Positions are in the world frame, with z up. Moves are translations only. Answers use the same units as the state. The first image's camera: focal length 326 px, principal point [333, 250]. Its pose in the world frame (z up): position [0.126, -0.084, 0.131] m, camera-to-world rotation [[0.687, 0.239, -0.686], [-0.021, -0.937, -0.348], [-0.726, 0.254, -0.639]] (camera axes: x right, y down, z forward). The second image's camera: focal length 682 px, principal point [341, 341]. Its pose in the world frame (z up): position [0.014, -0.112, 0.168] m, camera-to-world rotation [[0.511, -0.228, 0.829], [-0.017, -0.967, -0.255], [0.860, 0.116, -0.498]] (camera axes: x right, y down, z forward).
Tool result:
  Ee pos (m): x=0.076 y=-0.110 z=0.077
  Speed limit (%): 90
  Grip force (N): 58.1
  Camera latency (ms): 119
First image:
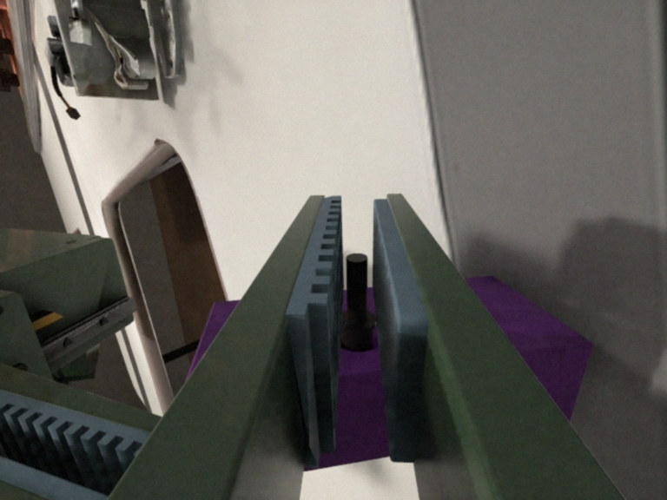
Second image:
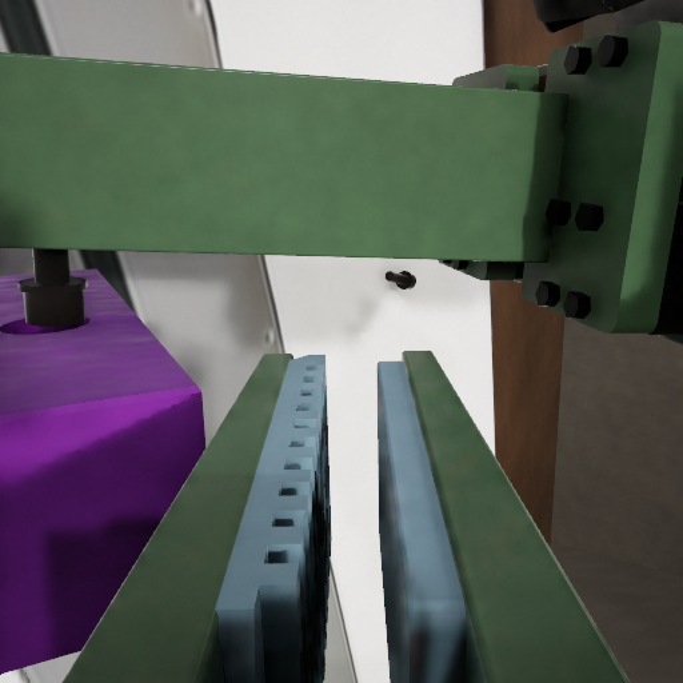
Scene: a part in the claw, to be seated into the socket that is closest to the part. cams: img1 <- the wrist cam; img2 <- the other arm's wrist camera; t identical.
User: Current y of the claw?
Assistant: -0.110 m
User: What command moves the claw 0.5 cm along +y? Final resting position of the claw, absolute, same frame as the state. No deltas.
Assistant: x=0.076 y=-0.105 z=0.077
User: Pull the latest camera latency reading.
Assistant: 119 ms
